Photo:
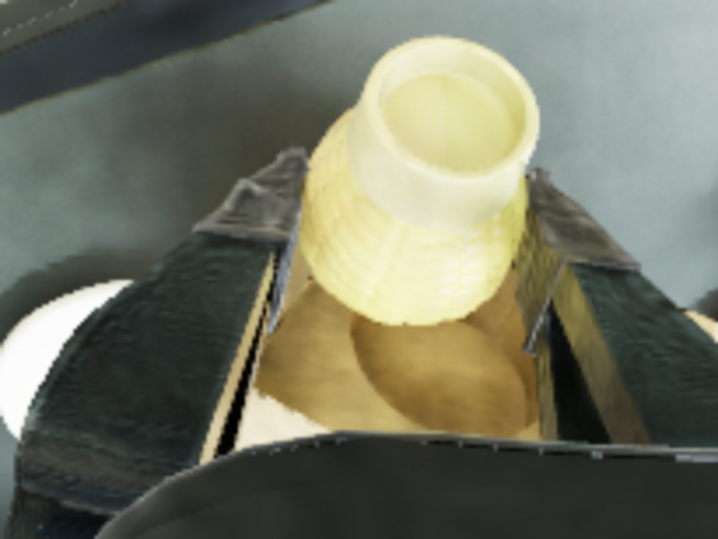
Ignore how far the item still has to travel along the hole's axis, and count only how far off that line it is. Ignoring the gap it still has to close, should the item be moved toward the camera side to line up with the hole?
Yes
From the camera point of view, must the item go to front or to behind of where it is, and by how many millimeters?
To front, 8.3 mm
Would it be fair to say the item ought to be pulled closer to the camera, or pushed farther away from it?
pulled
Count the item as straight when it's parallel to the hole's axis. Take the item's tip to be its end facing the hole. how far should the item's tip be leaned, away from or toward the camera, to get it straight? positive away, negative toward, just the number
-9°
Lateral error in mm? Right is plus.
-17.8 mm
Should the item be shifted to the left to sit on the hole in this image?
No
